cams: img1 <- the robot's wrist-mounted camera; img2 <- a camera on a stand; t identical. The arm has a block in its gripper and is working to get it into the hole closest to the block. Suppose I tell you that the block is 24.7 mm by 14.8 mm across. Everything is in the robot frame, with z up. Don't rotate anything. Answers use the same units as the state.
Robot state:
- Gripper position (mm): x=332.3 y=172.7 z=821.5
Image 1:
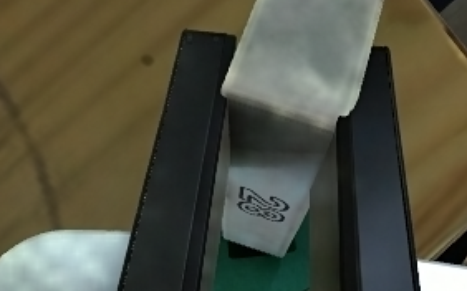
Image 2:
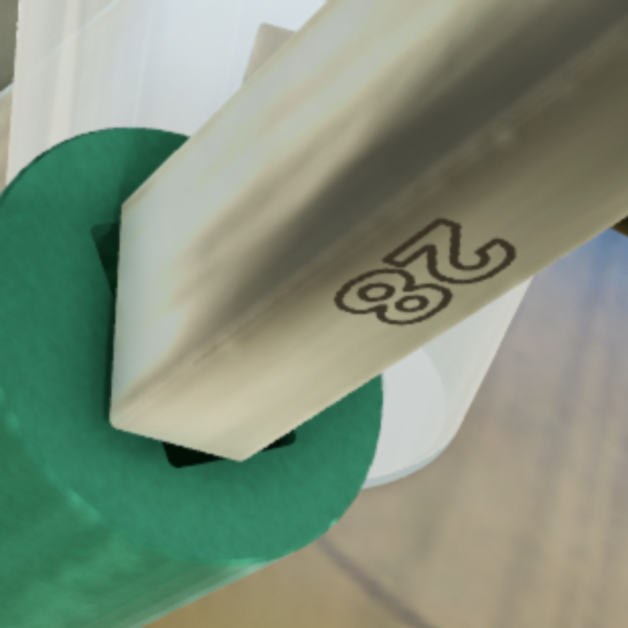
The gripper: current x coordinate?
332.3 mm
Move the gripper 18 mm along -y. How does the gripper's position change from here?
x=0.0 y=-18.0 z=0.0
